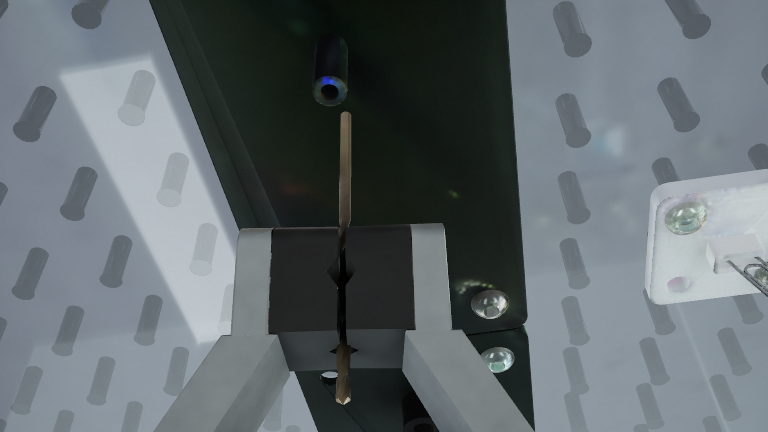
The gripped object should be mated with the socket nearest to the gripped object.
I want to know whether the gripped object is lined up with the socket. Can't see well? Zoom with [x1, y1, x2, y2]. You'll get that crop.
[260, 60, 460, 260]
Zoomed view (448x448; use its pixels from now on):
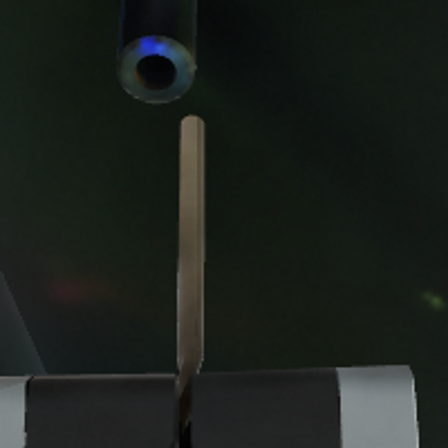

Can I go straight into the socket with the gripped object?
Not yet. Swing the gripped object's rear end 4° towards the camera, pivoting on its leading end. Move the gripped object 3.2 mm left. Then slide it straight in.
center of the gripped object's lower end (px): [192, 123]
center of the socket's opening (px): [155, 72]
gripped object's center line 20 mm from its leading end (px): [190, 290]
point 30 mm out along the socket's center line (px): [146, 296]
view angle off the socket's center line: 33°
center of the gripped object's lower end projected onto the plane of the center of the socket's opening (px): [193, 75]
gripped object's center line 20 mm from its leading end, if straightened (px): [190, 275]
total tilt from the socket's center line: 4°
